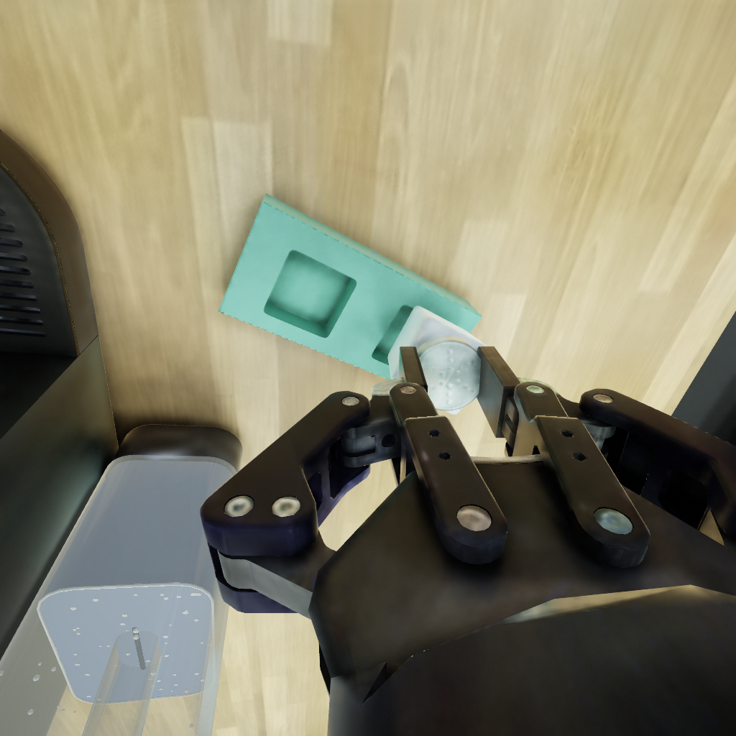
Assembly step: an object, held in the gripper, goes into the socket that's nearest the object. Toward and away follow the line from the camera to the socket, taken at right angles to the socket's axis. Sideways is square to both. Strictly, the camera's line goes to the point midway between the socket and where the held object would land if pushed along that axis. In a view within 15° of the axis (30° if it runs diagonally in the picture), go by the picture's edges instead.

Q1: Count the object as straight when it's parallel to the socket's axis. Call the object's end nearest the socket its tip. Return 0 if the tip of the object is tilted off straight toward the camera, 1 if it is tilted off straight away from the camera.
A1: 1

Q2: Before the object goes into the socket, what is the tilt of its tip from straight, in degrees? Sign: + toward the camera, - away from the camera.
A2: -19°

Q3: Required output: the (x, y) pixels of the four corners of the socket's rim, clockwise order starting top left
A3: (403, 303), (456, 329), (422, 379), (369, 357)

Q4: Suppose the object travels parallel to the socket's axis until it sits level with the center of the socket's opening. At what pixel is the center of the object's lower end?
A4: (422, 337)

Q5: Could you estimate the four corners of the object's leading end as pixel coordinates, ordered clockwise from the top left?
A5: (415, 303), (470, 332), (439, 385), (385, 357)

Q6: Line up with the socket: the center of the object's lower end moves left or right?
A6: Left

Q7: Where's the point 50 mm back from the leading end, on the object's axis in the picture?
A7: (442, 367)

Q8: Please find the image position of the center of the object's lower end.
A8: (427, 345)

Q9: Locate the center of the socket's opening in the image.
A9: (413, 343)

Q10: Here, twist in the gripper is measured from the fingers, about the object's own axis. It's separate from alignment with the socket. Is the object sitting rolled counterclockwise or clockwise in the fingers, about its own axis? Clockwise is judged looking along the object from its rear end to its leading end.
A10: Clockwise

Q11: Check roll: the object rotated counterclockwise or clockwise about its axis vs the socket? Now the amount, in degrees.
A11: Counterclockwise, 1°

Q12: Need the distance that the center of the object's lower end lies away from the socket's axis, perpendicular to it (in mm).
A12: 7 mm
